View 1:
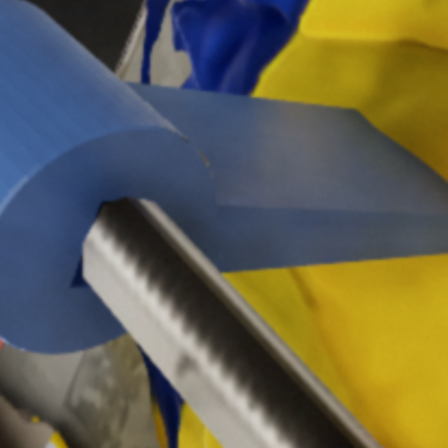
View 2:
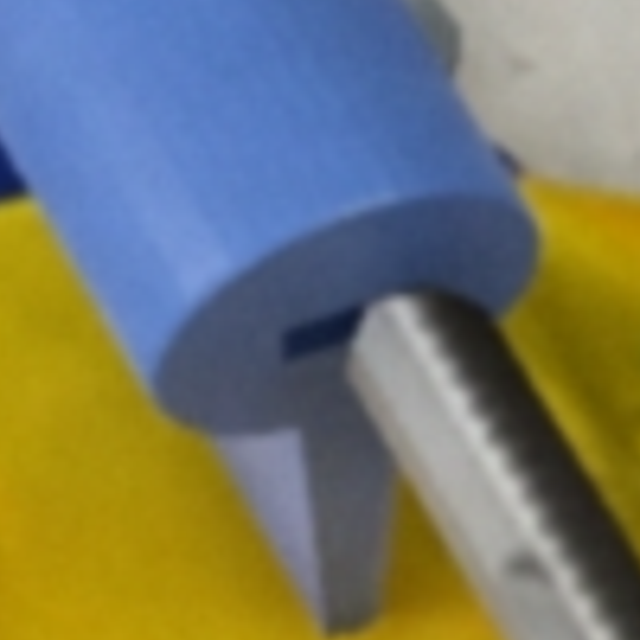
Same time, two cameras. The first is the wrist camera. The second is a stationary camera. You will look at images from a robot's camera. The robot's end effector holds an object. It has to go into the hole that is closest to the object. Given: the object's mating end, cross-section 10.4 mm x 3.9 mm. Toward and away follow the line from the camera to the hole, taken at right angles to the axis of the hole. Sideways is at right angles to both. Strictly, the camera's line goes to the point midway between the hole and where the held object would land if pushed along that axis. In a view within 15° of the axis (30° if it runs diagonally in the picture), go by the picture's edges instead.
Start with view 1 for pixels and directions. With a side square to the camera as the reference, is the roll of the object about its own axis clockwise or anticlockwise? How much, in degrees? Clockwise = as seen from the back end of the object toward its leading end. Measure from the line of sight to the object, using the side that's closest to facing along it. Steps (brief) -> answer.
Across its leading end, its midline runs from (91, 257) to (124, 195)
Square to the camera, that would run from (78, 250) to (137, 202)
So it's rolled about 30° anticlockwise
=> 30° anticlockwise

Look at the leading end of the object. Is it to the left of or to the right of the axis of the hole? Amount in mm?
1.7 mm right

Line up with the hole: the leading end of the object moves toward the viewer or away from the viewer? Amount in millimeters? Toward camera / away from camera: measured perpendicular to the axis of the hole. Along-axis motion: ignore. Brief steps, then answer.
View 1: leading end at (108, 226), hole at (103, 244)
View 2: leading end at (400, 310), hole at (357, 321)
Let g be the gap along the axis, d the offset away from view 1's camera, and s the offset to the right in view 1
s ≈ 1.7 mm
In view 1 it looks -1.1 mm out along the axis: 0.72 g + 0.69 d = -1.1
In view 2 it looks 3.0 mm across the axis (right is positive): -0.77 d + 0.63 s = 3.0
Solving: g = 0.9 mm, d = -2.5 mm
=> 2.5 mm away

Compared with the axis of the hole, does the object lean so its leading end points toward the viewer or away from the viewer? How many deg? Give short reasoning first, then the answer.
If it were straight, the object would be seen about 46° from end-on
It's seen about 44° from end-on
Its back end leans 46 - 44 = 2° toward the viewer, so its leading end points away from the viewer
=> 2° away

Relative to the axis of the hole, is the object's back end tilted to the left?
Yes

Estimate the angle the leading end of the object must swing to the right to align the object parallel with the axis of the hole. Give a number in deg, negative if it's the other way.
-2

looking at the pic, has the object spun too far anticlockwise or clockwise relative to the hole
clockwise

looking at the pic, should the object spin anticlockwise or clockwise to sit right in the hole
anticlockwise
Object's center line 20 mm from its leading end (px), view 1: (198, 329)
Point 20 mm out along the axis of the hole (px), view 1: (200, 344)
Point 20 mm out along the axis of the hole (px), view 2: (495, 551)
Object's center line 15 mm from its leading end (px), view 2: (501, 479)
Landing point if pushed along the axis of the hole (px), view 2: (394, 301)
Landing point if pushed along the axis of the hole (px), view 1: (104, 222)

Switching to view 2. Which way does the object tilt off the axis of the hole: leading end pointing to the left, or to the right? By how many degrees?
0°
